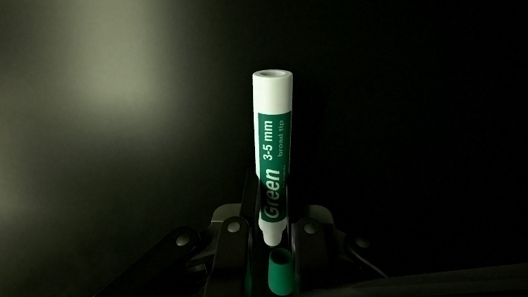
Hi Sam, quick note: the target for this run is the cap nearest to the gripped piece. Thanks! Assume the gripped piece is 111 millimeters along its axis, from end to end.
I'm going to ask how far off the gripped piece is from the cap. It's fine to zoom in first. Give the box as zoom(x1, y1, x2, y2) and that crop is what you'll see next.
zoom(230, 197, 330, 297)
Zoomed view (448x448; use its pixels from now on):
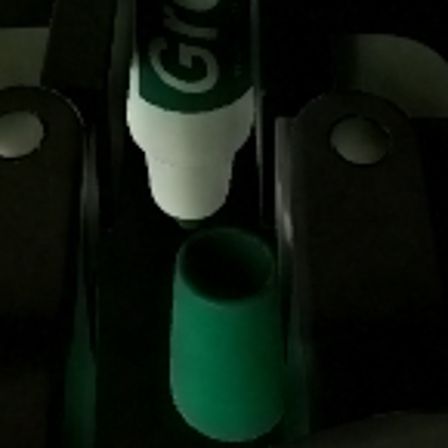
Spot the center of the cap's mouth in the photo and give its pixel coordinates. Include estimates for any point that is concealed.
[228, 263]
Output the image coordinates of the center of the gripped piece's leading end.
[189, 221]
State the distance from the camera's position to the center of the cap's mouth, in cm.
17.3 cm
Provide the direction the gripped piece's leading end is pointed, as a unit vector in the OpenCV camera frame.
[0.02, 0.87, 0.49]
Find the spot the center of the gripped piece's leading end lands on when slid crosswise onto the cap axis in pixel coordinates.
[228, 223]
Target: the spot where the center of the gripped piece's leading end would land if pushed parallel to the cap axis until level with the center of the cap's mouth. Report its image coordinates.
[189, 261]
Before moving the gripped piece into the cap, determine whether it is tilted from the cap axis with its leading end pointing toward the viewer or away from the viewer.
away
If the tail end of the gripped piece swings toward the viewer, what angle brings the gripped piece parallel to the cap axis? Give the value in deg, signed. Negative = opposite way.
-11
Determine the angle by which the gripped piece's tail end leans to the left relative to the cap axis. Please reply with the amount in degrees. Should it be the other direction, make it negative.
0
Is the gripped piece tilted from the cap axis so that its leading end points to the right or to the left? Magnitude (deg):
0°
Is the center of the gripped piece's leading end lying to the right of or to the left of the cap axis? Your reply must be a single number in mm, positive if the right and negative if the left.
-6
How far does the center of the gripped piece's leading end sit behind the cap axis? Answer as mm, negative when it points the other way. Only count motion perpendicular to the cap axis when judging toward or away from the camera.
0
